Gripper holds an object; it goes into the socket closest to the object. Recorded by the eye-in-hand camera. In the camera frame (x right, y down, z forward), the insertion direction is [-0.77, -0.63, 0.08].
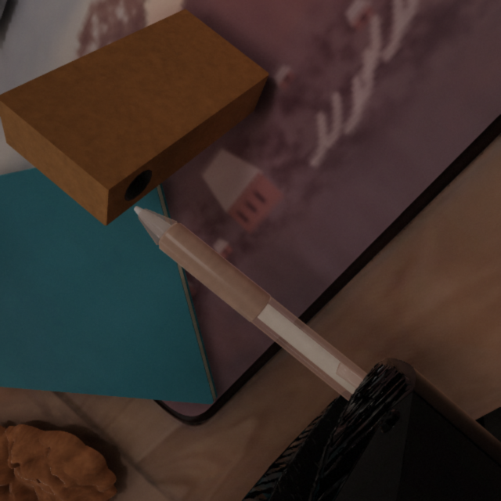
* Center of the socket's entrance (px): (138, 185)
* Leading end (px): (135, 207)
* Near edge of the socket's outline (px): (133, 180)
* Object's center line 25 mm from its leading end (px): (196, 256)
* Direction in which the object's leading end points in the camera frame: [-0.78, -0.62, 0.07]
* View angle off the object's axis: 71 degrees
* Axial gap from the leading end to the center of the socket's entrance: 7 mm
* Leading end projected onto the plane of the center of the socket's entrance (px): (119, 194)
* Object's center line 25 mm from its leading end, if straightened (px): (195, 257)
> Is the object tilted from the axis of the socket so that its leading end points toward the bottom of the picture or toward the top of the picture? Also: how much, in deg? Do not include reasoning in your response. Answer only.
Down, 1 degree
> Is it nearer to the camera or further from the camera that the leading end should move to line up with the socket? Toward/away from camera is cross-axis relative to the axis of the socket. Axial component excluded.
Further
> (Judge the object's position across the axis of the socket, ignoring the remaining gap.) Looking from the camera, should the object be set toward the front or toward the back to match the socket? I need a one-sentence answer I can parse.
It should be set toward the back.
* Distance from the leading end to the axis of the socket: 10 mm
